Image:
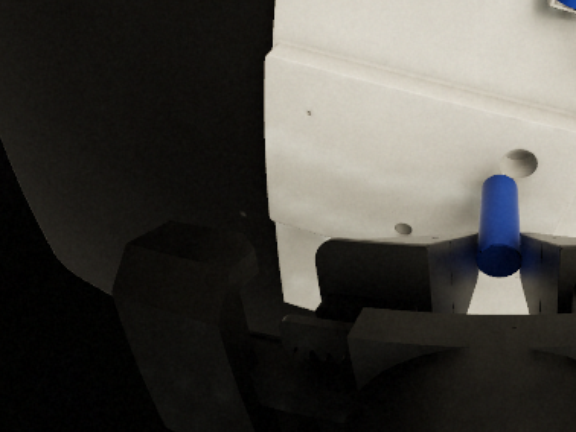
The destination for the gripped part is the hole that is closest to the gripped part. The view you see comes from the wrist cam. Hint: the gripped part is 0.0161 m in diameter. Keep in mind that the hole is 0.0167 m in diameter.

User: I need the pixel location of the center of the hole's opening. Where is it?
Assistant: (518, 164)
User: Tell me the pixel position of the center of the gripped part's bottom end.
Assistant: (499, 189)
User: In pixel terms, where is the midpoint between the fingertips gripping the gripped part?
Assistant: (502, 241)
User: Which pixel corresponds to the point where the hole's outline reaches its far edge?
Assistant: (518, 178)
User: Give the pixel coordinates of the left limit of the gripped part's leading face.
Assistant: (481, 190)
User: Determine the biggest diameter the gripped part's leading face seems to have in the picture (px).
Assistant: 36
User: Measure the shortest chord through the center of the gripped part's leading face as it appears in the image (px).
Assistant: 30
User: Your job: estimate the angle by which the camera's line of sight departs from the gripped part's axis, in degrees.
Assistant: 32
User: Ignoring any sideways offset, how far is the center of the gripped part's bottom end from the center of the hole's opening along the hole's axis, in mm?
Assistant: 8.5 mm
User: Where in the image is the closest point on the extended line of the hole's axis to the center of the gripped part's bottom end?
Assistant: (519, 176)
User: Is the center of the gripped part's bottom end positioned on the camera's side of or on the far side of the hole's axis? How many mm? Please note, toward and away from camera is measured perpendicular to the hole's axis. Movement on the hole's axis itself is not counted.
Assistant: 7.2 mm to the far side
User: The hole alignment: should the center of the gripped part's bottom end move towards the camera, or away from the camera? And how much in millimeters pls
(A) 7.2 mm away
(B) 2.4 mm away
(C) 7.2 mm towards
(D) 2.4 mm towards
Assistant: C
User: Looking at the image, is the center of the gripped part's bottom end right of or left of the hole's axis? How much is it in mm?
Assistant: 8.8 mm left
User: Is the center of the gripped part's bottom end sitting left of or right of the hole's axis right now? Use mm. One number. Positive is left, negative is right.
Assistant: 8.8
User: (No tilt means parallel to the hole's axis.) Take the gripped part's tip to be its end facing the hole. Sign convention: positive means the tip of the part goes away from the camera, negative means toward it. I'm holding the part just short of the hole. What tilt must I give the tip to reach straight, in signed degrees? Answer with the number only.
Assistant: -10
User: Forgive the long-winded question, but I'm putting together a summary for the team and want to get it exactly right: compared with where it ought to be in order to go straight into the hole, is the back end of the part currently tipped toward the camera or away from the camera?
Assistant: Toward
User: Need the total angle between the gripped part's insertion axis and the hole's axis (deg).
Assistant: 10
